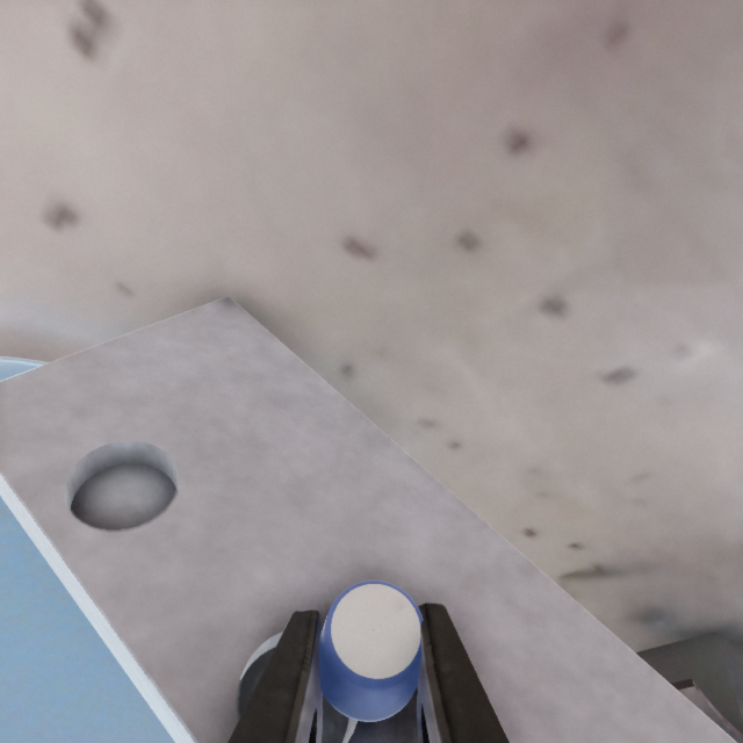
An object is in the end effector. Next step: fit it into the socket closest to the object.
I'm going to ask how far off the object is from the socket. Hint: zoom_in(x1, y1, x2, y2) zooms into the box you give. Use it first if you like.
zoom_in(80, 323, 500, 743)
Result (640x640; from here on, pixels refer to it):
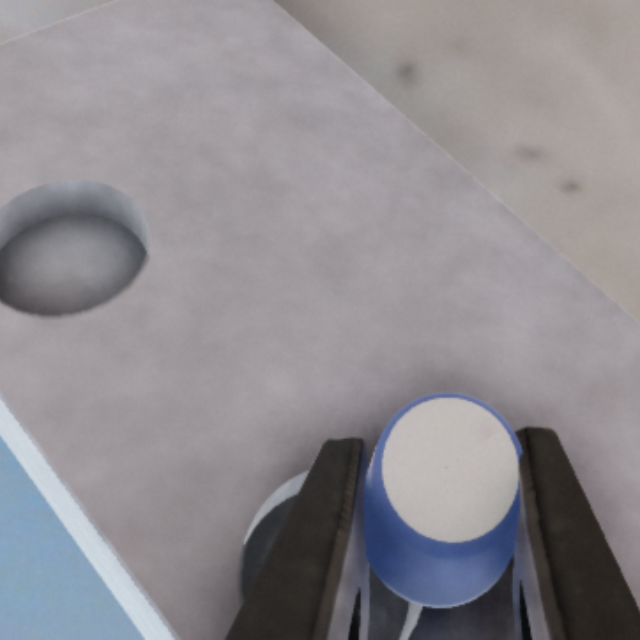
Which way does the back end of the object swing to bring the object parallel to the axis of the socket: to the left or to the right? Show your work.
Leading end at (438, 513)
10 mm back along its center line: (446, 483)
If it were straight, that would be at (461, 486)
The difference has a component of 14.7 px to the left
At about 8.48 px/mm, that's 14.7 / 8.48 = 1.7 mm
Its back end leans asin(1.7 / 10) = 10° that way, so its leading end points to the right
Answer: right
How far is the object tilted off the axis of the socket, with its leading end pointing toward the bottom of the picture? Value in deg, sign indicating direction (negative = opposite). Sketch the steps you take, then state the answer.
Leading end at (438, 513)
10 mm back along its center line: (446, 483)
If it were straight, that would be at (461, 486)
The difference has a component of 1.4 px toward the top of the picture
At about 9.41 px/mm, that's 1.4 / 9.41 = 0.1 mm
Its back end leans asin(0.1 / 10) = 1° that way, so its leading end points toward the bottom of the picture
Answer: 1
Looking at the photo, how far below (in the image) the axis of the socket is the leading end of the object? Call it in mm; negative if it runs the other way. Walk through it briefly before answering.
Leading end at (438, 513), socket at (336, 565)
Gap along the axis ≈ 9.2 mm
Pushed straight in, it lands at (420, 535)
Its miss has a component of 36.6 px toward the top of the picture
Scale that way ≈ 8.9 px/mm
Offset = 36.6 / 8.9 = 4.1 mm
Answer: -4.1
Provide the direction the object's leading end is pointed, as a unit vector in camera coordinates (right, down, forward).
[-0.09, 0.72, 0.69]
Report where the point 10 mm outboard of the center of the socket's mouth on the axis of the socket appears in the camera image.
(351, 542)
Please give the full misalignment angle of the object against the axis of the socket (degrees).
10°
